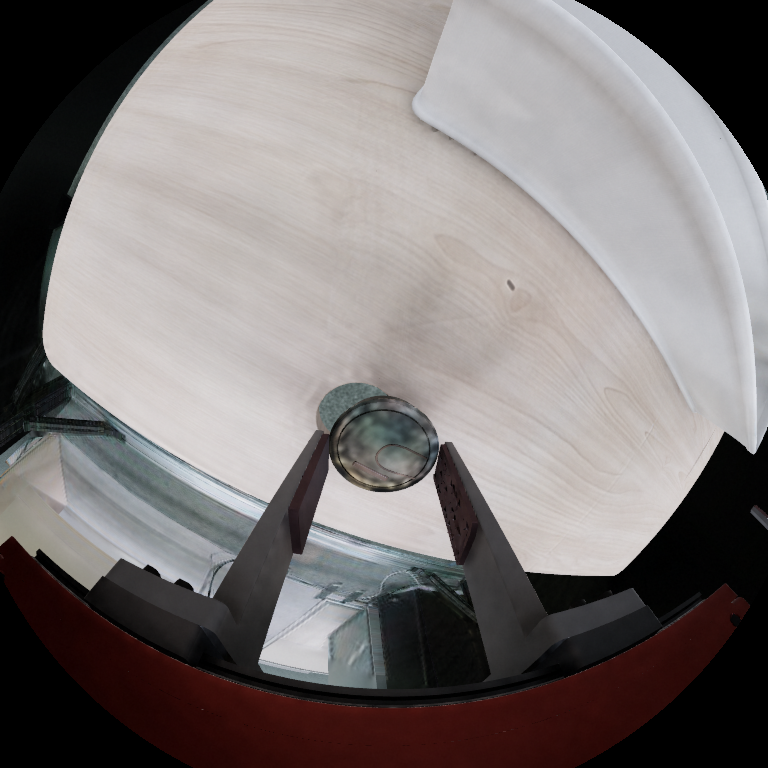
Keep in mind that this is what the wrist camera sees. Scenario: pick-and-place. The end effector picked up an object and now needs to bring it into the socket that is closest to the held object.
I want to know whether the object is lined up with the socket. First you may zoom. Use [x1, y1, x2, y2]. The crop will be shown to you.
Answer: [260, 300, 470, 510]
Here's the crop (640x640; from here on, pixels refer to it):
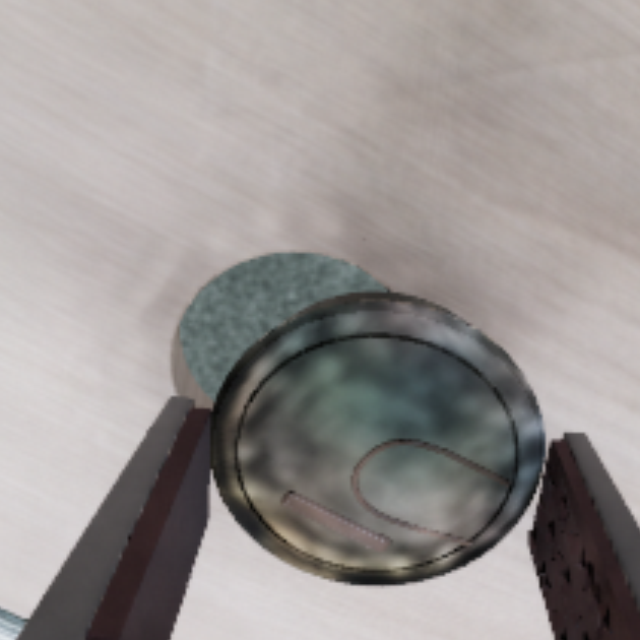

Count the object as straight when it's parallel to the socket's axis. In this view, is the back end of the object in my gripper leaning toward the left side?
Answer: Yes

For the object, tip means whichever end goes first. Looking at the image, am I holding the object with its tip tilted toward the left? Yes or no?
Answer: No

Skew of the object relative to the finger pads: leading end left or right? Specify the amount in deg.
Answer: 0°

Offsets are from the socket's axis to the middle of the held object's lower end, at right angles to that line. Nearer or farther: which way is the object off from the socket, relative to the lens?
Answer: Nearer

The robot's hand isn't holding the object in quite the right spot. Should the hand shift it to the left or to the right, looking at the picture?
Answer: It should shift it to the left.

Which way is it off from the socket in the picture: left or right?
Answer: Right
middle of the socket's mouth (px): (294, 368)
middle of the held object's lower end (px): (375, 414)
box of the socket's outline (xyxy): [171, 252, 417, 471]
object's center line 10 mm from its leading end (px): (374, 447)
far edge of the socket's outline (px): (309, 471)
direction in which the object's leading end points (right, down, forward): [0.01, -0.34, 0.94]
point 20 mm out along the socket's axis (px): (297, 425)
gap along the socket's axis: 22.5 mm
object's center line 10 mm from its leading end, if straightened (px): (382, 447)
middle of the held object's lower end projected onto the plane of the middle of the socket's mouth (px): (362, 351)
